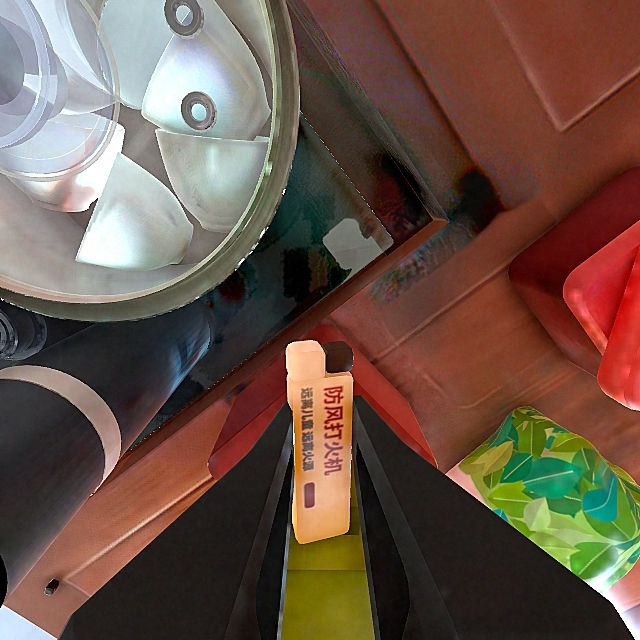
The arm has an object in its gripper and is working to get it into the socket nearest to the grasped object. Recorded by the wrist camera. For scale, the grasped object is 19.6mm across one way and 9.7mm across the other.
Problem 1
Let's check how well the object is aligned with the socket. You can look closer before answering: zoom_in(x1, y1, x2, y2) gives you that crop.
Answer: zoom_in(200, 340, 460, 600)
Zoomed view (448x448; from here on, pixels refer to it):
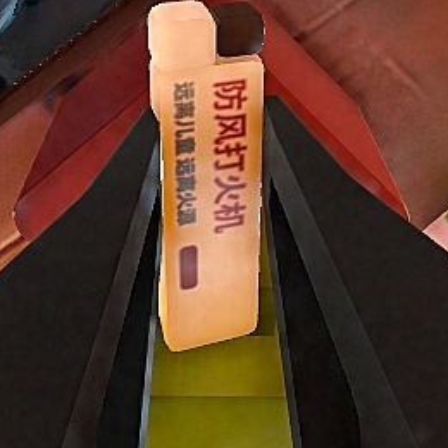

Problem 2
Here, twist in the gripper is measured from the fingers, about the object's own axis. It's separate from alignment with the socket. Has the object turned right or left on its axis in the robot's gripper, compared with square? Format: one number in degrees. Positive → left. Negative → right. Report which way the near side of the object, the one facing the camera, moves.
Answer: -14.1

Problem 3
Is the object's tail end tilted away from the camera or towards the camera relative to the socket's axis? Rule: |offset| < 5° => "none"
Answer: none

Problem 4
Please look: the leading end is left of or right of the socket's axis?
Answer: left

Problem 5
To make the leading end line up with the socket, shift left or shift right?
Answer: right

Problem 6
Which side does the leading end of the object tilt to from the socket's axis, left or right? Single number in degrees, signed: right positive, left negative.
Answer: 1.2

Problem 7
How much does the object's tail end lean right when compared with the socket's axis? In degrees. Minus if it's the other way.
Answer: -1.2

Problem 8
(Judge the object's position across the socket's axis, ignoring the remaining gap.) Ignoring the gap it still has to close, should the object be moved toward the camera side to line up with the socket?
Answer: No

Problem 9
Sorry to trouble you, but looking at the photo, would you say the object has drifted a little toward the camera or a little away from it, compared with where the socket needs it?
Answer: toward

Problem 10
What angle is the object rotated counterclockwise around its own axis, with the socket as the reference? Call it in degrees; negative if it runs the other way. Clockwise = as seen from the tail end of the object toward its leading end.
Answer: 14.5

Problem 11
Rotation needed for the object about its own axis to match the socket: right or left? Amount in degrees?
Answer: left, 14.5°

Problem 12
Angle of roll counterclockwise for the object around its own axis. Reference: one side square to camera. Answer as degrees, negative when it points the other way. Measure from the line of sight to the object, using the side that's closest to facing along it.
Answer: 14.6
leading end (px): (208, 326)
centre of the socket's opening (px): (232, 310)
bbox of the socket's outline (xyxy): [180, 286, 286, 336]
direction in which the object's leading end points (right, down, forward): [0.01, 0.95, 0.30]
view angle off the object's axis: 40.9°
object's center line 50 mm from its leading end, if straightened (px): (212, 120)
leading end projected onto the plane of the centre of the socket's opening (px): (208, 330)
